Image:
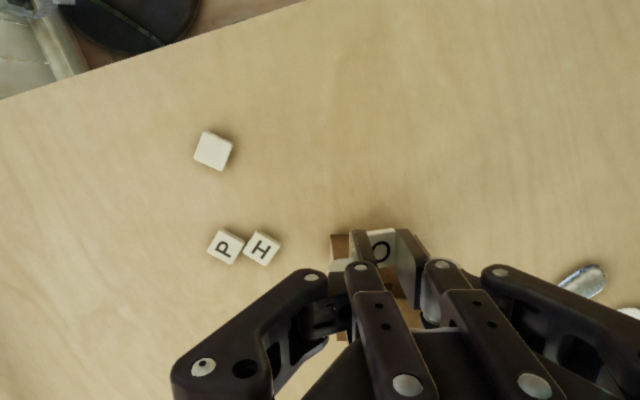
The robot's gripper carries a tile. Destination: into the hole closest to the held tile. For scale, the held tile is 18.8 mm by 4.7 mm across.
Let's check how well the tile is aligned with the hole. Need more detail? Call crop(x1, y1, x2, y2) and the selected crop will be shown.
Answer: crop(320, 210, 420, 310)
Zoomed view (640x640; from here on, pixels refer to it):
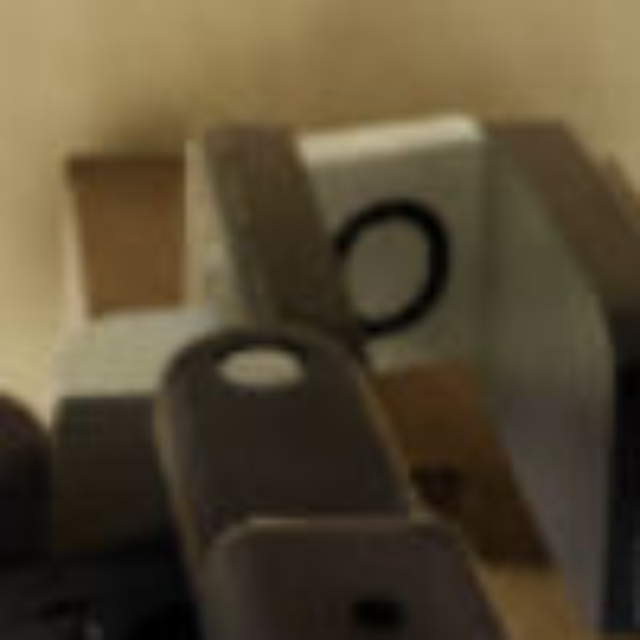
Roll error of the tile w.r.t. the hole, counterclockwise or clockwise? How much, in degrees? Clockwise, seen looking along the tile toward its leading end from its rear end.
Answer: Counterclockwise, 18°
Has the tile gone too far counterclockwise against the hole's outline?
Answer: Yes
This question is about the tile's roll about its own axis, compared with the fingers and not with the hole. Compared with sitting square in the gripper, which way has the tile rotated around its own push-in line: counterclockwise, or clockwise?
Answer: It has rotated counterclockwise, by 17 degrees.
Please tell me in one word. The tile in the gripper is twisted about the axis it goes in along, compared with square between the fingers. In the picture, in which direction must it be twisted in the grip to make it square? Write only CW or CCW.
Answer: CW
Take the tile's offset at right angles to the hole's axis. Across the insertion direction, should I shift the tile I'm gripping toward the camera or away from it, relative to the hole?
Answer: I should shift it toward the camera.
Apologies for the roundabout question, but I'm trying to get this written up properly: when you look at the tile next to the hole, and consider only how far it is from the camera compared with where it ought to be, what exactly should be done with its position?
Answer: Move it closer to the camera
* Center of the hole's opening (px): x=339, y=489
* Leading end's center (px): x=365, y=362
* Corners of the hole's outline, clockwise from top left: x=200, y=467, x=464, y=467, x=483, y=512, x=209, y=513
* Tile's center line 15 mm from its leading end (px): x=373, y=184
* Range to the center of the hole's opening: 17.9 cm
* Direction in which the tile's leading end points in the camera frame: [0.01, 0.95, 0.30]
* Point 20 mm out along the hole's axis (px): x=353, y=251
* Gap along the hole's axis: 9 mm
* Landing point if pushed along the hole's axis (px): x=359, y=460
